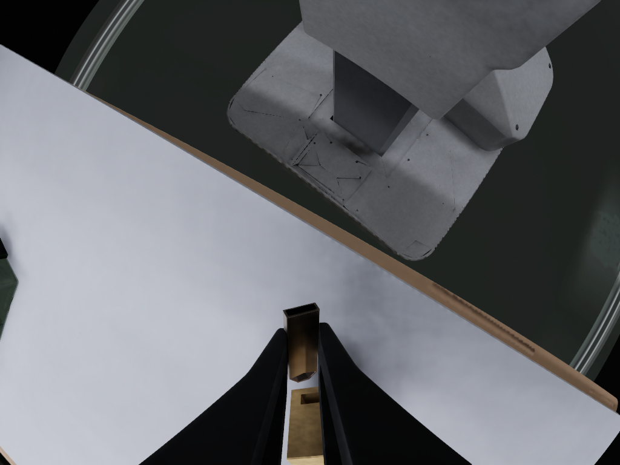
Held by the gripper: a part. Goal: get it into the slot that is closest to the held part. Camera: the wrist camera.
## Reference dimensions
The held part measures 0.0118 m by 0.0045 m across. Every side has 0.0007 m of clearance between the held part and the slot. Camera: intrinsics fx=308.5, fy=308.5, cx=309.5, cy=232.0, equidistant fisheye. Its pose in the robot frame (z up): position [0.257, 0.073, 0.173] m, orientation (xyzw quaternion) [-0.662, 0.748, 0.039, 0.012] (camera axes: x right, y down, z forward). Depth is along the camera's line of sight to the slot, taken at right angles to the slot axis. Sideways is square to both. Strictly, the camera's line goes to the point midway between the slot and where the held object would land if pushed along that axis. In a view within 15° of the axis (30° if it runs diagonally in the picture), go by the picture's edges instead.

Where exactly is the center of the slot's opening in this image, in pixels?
(314, 397)

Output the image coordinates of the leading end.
(301, 377)

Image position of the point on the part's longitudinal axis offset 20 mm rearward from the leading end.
(301, 345)

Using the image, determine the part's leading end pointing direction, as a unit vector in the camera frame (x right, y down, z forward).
[-0.01, 0.90, 0.44]

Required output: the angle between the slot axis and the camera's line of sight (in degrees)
36

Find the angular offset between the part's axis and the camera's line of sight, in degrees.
37

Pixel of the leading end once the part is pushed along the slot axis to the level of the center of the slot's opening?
(314, 403)

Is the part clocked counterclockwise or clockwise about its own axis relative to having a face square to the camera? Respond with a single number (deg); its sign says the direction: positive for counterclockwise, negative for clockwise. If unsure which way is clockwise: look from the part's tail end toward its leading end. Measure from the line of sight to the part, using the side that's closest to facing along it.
21

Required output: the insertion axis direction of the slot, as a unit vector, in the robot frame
[-0.91, -0.12, -0.41]

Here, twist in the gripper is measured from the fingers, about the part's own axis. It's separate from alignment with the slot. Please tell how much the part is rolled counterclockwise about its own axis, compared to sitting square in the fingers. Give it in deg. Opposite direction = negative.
22

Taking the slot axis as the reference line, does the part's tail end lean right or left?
Right

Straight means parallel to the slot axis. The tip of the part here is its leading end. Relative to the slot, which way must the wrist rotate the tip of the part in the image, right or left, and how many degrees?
Right, 15 degrees

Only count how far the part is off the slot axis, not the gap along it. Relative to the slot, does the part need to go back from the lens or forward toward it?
Back from the lens, 3.4 mm.

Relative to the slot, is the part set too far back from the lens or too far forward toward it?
Too far forward toward the lens, 3.4 mm.

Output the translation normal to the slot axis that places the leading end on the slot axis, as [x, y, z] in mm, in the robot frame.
[1.4, 0.2, -3.2]

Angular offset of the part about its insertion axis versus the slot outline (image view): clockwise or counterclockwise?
counterclockwise

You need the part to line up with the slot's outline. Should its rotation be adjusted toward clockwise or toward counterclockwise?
It should be adjusted toward clockwise.

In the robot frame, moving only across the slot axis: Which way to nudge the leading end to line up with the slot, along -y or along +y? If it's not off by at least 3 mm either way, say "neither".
neither

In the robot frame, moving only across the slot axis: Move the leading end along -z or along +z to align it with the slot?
-z
